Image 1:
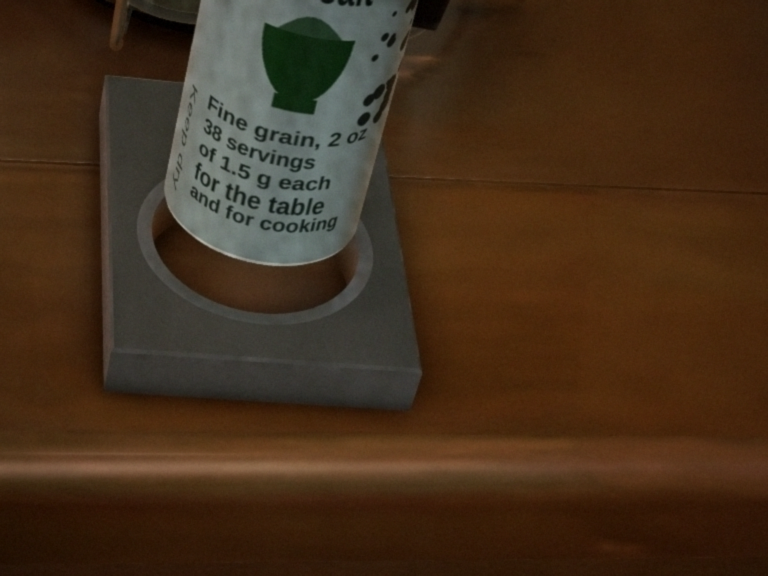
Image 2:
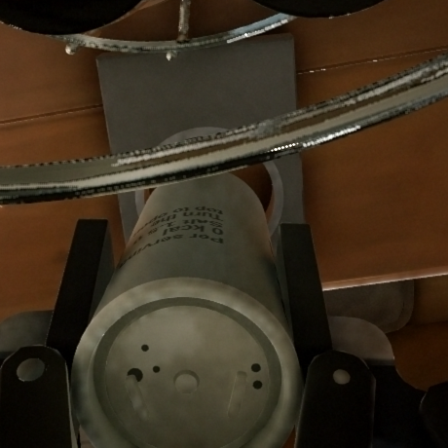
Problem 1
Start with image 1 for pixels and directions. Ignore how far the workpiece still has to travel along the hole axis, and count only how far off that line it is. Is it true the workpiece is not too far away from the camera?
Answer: Yes

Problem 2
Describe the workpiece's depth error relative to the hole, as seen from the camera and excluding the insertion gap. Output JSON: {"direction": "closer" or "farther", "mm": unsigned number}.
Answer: {"direction": "closer", "mm": 5}

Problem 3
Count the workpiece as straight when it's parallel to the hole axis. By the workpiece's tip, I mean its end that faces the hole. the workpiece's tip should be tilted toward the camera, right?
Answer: no

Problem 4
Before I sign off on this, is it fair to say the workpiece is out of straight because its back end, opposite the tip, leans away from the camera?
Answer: Yes

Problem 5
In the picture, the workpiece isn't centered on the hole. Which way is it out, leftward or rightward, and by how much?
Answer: Leftward, 1 mm

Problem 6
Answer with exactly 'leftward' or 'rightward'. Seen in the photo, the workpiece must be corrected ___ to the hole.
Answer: rightward

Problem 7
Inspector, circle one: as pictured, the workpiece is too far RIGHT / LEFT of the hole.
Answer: Left
